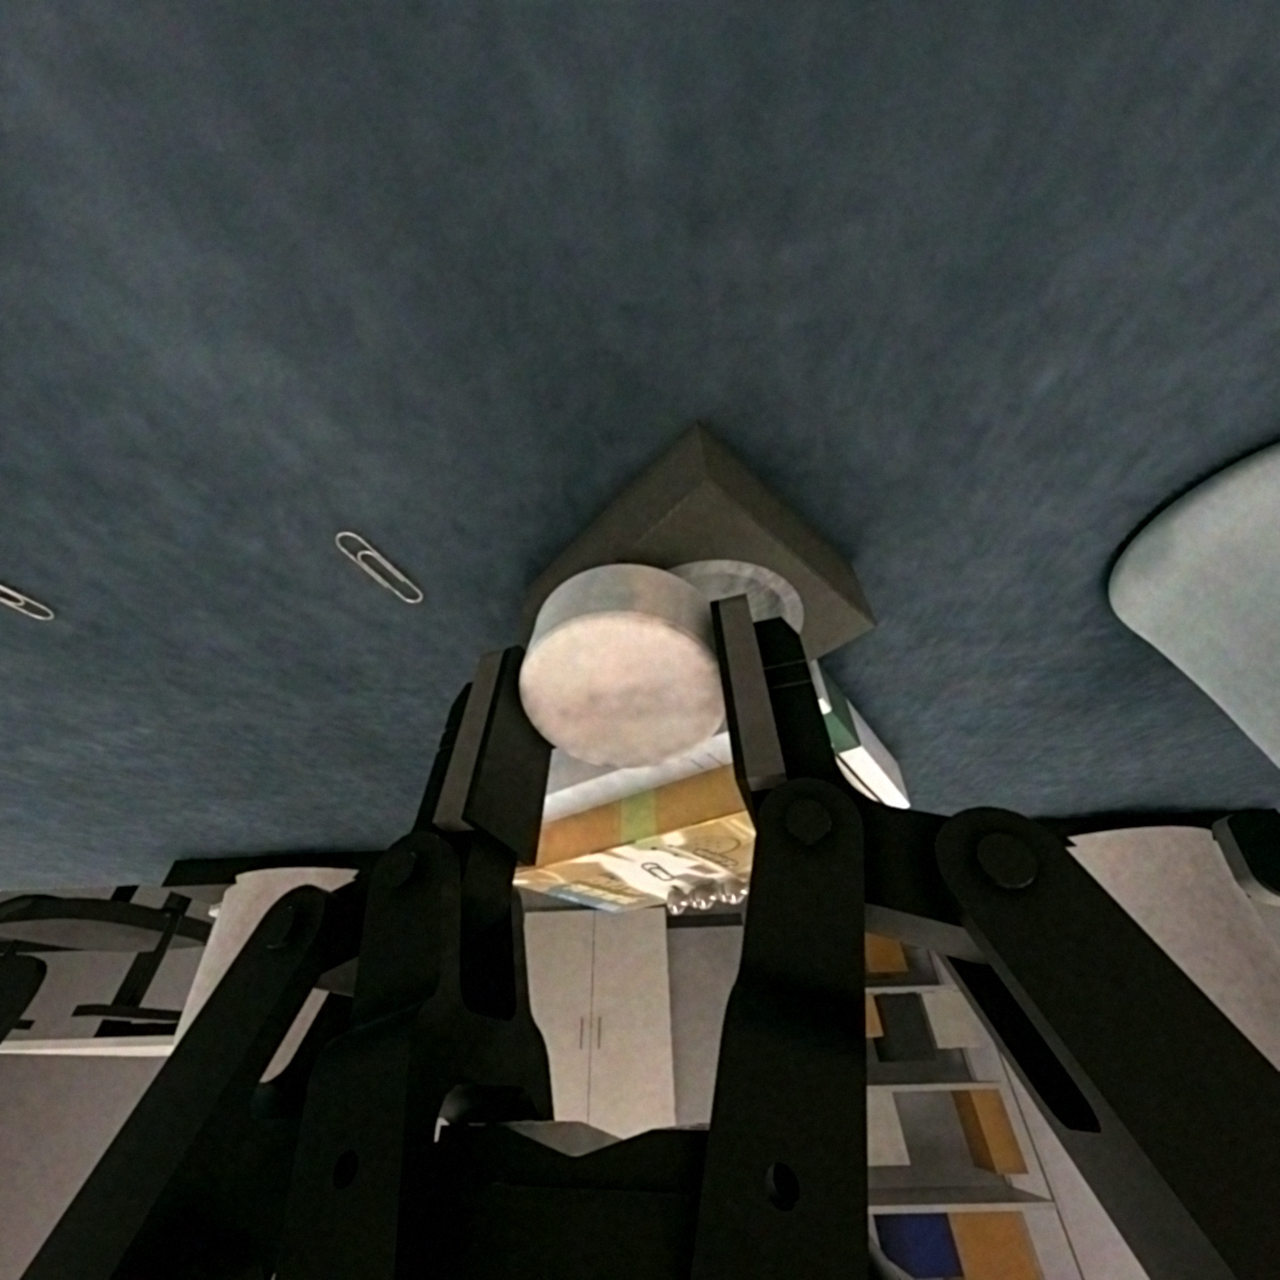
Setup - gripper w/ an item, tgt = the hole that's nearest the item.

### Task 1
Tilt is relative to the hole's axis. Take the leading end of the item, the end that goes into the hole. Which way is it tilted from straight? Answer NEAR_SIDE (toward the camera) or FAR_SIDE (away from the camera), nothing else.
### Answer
FAR_SIDE
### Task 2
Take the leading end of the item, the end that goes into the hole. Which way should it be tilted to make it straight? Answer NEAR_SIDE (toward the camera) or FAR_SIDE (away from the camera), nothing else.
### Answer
NEAR_SIDE
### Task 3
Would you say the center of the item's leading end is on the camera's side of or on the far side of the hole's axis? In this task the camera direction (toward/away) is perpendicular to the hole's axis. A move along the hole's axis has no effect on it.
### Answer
Camera's side
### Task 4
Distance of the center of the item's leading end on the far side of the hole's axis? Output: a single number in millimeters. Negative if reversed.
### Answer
-17.1
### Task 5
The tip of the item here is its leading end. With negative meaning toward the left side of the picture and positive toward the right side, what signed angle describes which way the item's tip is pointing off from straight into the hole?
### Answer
+3.1°
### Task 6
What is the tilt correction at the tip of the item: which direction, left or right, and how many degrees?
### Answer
Left, 3.1°
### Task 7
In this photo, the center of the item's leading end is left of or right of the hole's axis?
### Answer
Left
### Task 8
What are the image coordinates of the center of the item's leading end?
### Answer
(629, 647)
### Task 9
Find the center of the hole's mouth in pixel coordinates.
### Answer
(706, 632)
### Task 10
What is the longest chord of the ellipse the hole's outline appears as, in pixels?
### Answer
163
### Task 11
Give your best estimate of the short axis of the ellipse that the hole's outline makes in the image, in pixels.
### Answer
105
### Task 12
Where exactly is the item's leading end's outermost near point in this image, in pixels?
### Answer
(618, 563)
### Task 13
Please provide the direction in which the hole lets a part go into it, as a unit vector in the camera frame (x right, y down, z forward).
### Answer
[-0.02, -0.76, 0.65]
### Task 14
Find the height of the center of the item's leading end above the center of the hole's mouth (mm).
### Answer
17.1
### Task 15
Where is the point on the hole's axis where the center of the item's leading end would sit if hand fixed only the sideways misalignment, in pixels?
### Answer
(714, 686)
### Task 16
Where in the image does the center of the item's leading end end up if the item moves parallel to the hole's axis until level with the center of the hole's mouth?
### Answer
(628, 591)
